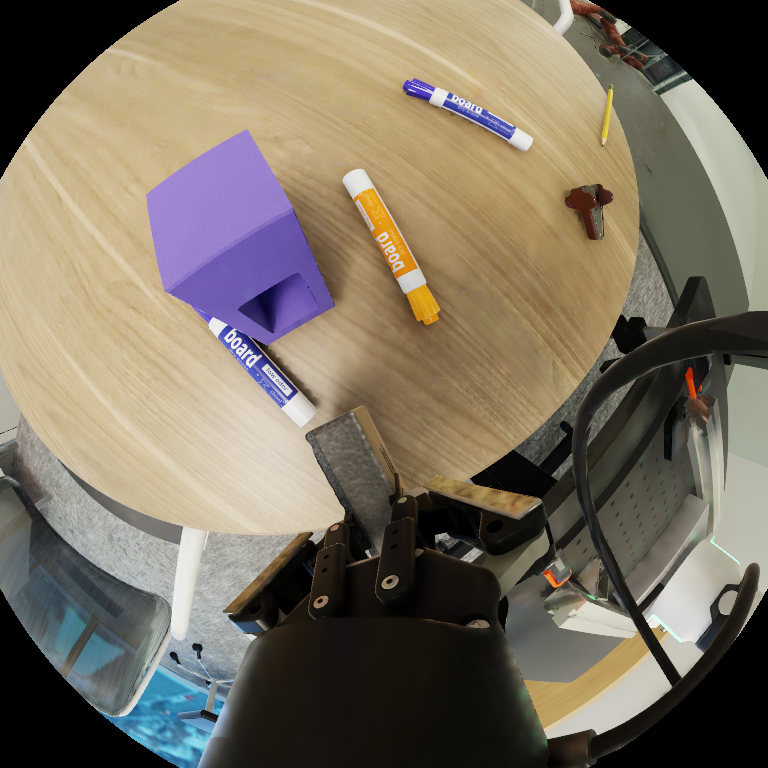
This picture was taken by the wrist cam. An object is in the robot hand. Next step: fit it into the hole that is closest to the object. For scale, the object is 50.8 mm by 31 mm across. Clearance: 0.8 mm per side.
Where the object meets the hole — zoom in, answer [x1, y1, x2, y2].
[140, 200, 480, 540]
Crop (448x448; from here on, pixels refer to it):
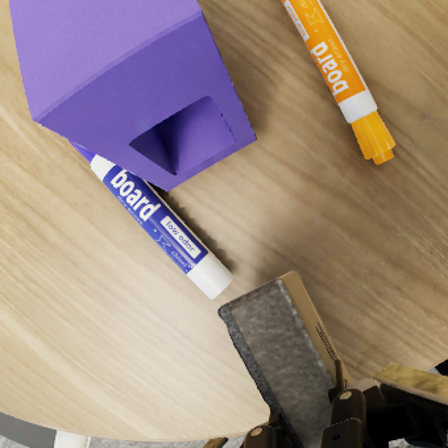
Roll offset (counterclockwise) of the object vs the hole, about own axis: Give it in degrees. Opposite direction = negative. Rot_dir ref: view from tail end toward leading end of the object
+5
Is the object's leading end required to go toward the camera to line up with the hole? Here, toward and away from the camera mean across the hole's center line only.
Yes
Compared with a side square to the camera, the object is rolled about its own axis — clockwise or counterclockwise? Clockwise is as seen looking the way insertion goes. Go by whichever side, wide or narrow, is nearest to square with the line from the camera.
Counterclockwise
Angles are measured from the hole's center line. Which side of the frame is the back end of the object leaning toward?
Left
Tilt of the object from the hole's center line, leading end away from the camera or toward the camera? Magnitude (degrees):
Toward, 1°
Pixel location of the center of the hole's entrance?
(189, 141)
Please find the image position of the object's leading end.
(259, 286)
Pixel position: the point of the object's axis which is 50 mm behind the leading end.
(309, 382)
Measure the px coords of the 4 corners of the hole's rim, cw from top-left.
(125, 144), (209, 93), (238, 141), (176, 177)
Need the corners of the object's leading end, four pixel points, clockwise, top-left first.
(215, 308), (244, 293), (295, 268), (280, 276)
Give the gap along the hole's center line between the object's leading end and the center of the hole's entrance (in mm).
61.4 mm
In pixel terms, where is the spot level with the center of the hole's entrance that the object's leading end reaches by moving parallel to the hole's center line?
(198, 170)
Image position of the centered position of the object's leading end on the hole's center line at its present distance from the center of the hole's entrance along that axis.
(263, 282)
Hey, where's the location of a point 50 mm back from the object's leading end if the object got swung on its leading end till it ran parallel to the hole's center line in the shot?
(314, 380)
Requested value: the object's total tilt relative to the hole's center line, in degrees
3°
